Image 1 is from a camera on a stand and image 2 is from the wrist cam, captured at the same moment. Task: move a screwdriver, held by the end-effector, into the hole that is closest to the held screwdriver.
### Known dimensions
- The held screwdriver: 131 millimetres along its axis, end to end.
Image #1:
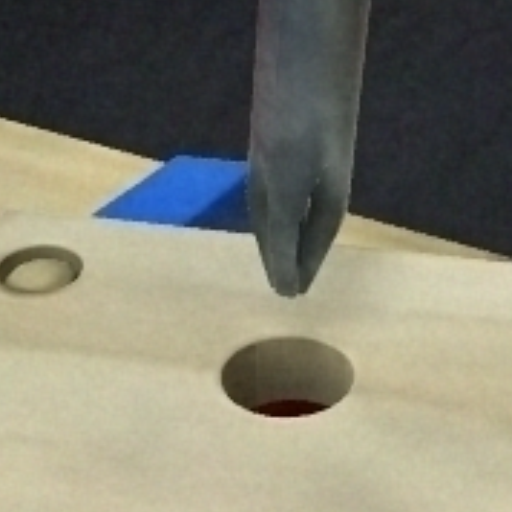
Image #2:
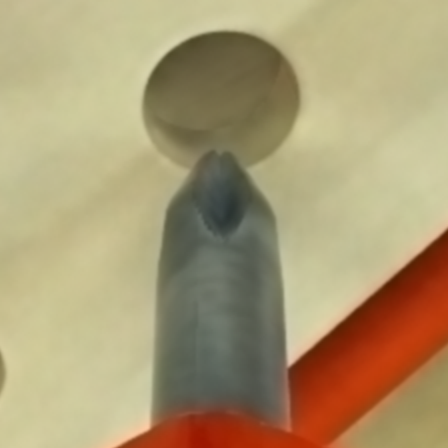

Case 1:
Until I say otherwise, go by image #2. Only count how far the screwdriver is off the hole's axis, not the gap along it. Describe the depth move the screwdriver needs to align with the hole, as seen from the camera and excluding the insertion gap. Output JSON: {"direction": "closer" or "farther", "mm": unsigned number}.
{"direction": "farther", "mm": 1.5}
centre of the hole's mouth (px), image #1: [287, 374]
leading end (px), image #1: [289, 286]
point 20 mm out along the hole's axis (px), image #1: [281, 222]
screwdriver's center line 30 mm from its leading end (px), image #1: [310, 51]
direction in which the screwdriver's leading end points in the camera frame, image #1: [-0.07, 0.73, 0.68]
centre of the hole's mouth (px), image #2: [221, 105]
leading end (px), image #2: [219, 169]
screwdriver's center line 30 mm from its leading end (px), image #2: [220, 364]
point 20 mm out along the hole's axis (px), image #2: [259, 212]
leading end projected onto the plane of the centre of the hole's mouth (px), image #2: [195, 98]
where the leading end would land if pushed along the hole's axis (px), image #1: [293, 388]
